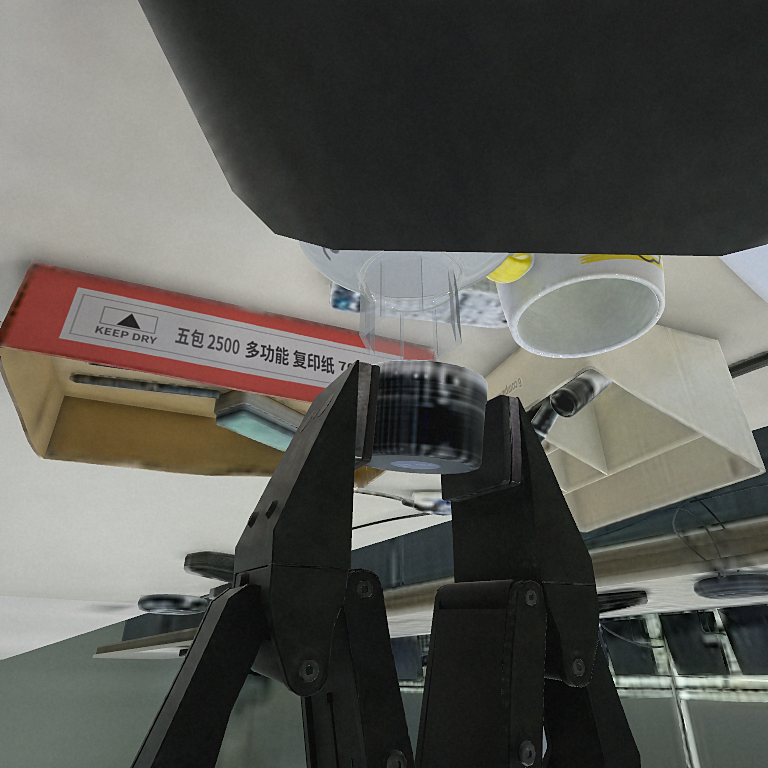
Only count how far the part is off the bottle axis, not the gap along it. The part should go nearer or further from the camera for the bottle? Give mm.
Further, 2 mm.

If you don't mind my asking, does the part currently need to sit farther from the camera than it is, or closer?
farther

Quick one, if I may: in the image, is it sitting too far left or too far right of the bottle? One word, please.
right

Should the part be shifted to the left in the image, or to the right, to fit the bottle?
It should be shifted to the left.

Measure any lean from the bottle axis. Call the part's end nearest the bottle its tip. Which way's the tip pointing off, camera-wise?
Toward the camera.

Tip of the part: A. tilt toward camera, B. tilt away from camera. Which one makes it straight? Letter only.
B

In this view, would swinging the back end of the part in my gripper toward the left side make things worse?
Yes

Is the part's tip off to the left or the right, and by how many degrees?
The right, 5°
